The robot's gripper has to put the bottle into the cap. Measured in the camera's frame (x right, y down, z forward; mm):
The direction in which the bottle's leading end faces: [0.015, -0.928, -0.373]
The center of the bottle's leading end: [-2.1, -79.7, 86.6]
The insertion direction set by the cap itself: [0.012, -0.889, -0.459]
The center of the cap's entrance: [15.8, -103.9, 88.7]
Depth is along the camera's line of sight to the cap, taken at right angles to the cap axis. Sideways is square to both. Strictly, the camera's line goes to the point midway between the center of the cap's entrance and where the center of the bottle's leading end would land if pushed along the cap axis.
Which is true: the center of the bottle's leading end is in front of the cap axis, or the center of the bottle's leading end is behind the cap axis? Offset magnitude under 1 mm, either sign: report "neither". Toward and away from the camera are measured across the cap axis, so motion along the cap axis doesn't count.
in front

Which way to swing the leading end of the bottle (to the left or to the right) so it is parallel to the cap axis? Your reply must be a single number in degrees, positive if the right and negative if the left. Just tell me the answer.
0.1

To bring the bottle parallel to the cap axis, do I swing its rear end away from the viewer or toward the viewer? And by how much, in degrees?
5.4 deg away

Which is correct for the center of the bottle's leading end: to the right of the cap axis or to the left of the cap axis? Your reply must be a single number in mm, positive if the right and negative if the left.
-16.9
